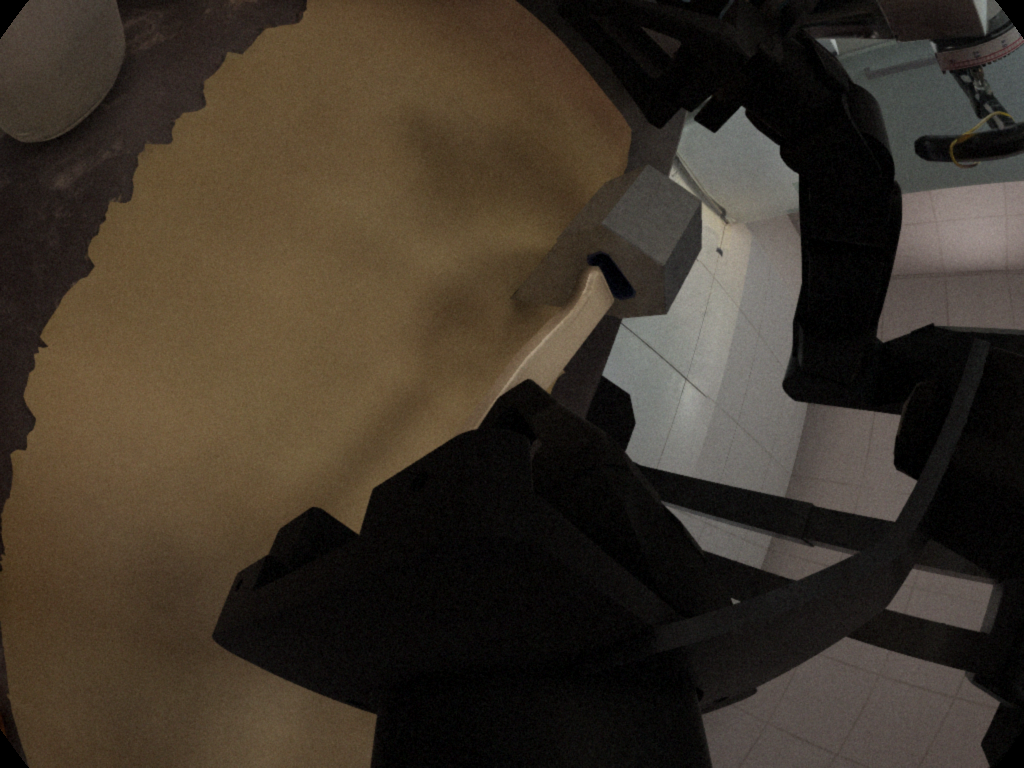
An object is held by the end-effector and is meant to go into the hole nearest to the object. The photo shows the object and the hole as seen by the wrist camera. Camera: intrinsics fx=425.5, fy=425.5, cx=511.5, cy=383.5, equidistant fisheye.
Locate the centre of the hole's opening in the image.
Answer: (611, 276)

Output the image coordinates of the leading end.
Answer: (601, 282)

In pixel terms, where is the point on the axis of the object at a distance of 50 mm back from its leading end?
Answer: (528, 371)

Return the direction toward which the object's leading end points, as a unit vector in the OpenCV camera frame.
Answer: [0.62, -0.75, 0.26]

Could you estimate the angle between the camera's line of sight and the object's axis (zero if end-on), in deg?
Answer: 57°

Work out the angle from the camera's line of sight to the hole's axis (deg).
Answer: 53°

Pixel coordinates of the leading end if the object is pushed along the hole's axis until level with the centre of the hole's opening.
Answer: (607, 273)

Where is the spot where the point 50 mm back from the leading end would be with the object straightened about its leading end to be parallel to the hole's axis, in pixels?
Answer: (536, 375)

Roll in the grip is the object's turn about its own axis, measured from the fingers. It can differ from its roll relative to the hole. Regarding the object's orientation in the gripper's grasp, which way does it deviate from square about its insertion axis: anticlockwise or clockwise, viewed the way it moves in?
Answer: Clockwise

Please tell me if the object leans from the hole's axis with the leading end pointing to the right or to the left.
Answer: right

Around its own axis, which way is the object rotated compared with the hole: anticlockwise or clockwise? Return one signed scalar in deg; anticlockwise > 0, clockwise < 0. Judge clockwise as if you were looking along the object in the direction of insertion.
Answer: -17

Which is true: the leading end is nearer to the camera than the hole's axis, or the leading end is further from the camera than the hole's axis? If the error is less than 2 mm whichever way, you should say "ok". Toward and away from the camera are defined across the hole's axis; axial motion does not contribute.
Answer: ok

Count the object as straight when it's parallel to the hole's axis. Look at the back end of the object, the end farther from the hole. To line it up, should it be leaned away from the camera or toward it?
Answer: Toward it

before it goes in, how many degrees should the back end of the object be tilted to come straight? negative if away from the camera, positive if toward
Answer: +2°
